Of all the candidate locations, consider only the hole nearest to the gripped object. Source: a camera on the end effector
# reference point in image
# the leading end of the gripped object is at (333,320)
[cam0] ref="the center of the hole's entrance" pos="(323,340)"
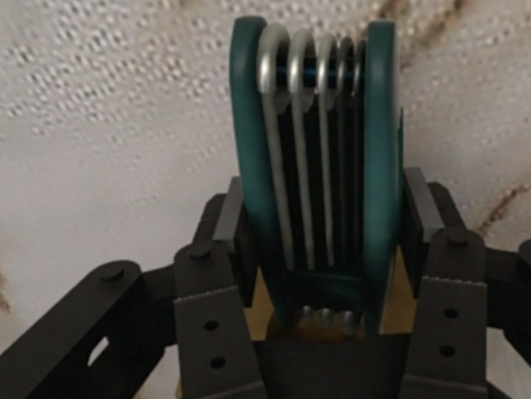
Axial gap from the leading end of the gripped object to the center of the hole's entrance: 11.9 mm
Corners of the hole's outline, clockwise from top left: (269,308), (381,308), (385,375), (260,374)
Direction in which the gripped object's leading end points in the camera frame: [0.04, 0.69, 0.73]

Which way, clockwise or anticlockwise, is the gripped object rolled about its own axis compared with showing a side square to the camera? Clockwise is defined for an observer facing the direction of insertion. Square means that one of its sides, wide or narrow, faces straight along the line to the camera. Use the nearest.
Clockwise
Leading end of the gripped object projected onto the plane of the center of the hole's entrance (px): (335,338)

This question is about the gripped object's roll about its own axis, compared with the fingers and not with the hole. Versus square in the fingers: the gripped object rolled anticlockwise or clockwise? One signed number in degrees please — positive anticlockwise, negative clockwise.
-12

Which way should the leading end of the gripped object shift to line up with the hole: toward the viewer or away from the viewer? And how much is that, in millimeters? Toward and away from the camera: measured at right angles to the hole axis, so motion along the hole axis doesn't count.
Toward, 0.2 mm
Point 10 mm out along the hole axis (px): (322,325)

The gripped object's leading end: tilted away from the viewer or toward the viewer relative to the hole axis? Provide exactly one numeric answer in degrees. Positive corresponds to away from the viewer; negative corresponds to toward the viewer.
1

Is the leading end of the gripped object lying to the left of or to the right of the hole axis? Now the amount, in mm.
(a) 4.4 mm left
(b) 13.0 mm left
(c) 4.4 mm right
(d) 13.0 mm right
c

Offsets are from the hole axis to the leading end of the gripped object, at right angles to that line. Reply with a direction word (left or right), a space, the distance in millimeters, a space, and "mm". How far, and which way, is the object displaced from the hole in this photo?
right 4.4 mm

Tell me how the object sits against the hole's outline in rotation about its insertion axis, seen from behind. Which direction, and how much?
Clockwise, 8 degrees

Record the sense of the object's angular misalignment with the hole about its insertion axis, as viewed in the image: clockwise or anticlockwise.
clockwise

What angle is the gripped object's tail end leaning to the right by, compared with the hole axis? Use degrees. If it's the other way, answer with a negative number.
1

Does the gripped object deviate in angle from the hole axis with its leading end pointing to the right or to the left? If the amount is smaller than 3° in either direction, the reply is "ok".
ok
